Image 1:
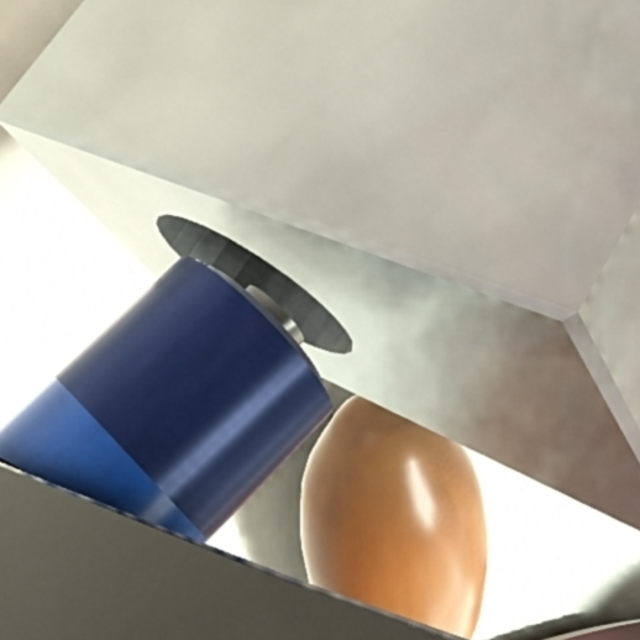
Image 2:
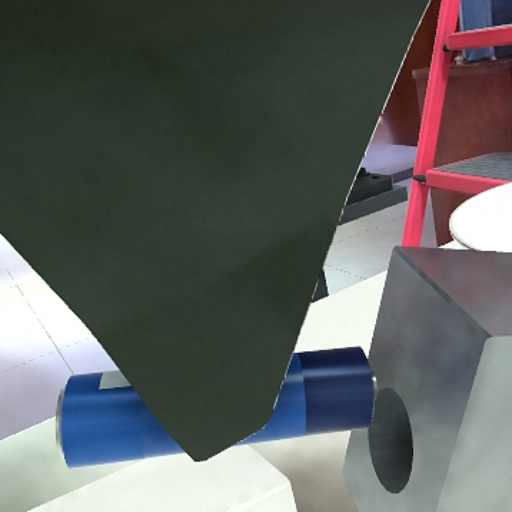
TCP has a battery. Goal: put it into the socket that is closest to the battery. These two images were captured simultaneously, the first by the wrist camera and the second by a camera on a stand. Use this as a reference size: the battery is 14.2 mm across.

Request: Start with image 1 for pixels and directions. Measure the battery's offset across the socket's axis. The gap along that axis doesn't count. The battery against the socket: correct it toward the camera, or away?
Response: away
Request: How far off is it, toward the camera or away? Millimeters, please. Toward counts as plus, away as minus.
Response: +9 mm
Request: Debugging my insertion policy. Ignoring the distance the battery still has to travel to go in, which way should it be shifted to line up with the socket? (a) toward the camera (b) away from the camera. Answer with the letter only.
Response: b
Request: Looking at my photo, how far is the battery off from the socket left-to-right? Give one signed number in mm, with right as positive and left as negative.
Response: +2 mm
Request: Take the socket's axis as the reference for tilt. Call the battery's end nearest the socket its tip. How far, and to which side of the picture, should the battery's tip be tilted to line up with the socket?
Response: 12° to the left
